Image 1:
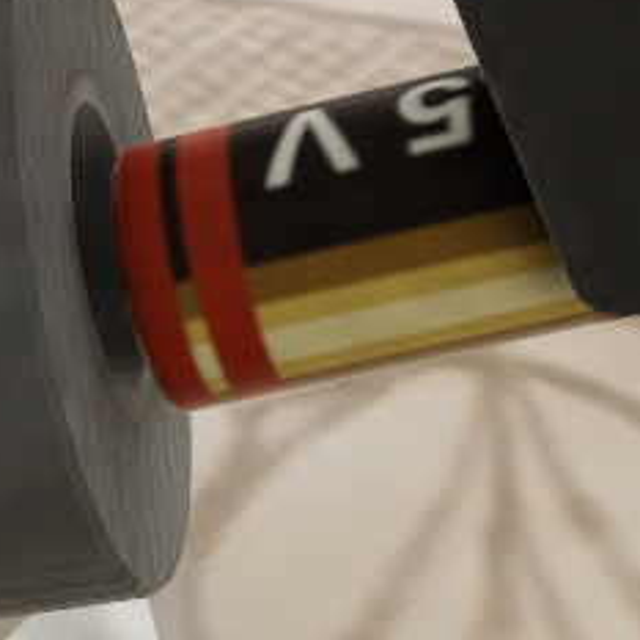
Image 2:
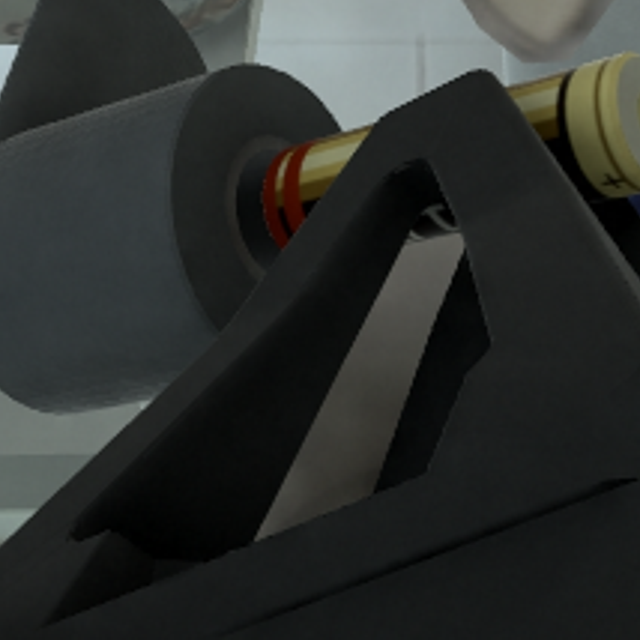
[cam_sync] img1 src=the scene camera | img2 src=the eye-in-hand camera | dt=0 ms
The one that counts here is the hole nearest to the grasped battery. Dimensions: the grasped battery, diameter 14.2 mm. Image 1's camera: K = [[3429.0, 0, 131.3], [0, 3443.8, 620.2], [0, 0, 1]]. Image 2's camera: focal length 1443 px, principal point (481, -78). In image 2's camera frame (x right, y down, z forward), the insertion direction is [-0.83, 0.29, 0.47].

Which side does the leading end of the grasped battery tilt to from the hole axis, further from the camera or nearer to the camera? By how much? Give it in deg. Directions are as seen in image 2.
Further, 3 deg
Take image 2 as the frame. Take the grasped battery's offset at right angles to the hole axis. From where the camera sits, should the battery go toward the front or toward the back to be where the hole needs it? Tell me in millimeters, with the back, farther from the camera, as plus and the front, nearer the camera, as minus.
-2.1 mm
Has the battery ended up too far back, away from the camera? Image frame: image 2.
Yes
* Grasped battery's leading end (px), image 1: (142, 284)
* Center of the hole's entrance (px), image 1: (109, 247)
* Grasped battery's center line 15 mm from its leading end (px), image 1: (421, 220)
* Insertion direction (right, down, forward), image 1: [-0.97, 0.14, 0.21]
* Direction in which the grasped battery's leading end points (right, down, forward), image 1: [-0.96, 0.20, 0.21]
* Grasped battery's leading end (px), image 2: (299, 206)
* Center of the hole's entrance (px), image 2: (279, 213)
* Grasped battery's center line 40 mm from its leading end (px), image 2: (579, 136)
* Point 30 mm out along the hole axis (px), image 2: (490, 160)
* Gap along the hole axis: 1.5 mm
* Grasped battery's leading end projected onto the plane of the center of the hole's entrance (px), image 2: (290, 208)
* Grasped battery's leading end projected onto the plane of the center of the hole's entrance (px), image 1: (115, 288)
